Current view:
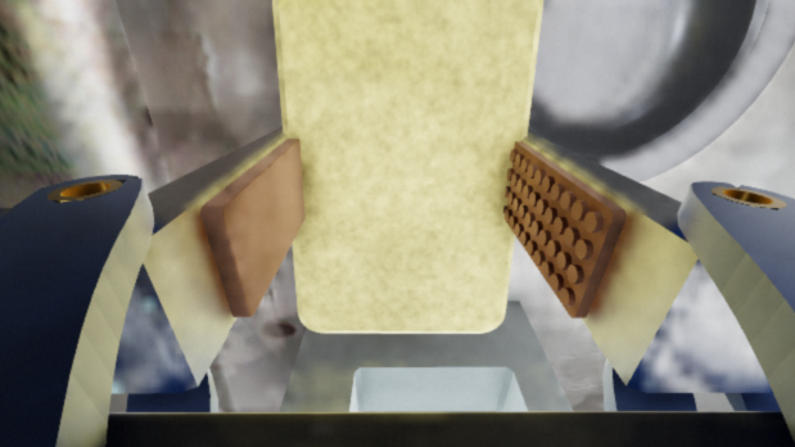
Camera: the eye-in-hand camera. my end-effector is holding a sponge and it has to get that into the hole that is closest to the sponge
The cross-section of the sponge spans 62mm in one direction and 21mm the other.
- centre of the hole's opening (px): [436, 393]
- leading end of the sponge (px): [401, 318]
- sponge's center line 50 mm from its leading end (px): [404, 163]
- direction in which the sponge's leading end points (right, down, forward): [-0.01, 0.96, 0.28]
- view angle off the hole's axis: 34°
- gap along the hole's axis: 35.7 mm
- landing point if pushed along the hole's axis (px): [400, 386]
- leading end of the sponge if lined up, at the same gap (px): [444, 324]
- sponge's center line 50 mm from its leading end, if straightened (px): [403, 172]
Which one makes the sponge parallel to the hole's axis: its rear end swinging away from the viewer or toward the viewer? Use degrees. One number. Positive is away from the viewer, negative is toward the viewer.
-13
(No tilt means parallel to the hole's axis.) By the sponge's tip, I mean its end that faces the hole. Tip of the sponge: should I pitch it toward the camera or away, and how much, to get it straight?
Away, 13°
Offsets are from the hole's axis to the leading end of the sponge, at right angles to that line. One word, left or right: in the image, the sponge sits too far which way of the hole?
left
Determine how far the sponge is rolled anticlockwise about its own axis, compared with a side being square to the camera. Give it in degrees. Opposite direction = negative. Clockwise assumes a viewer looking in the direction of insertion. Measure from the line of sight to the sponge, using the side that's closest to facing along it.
2
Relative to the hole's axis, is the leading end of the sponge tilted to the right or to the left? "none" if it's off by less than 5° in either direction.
none
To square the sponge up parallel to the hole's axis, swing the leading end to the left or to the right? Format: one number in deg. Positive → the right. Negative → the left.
-1
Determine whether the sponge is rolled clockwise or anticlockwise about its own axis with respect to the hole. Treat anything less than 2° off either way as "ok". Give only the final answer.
ok
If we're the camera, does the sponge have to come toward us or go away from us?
toward us
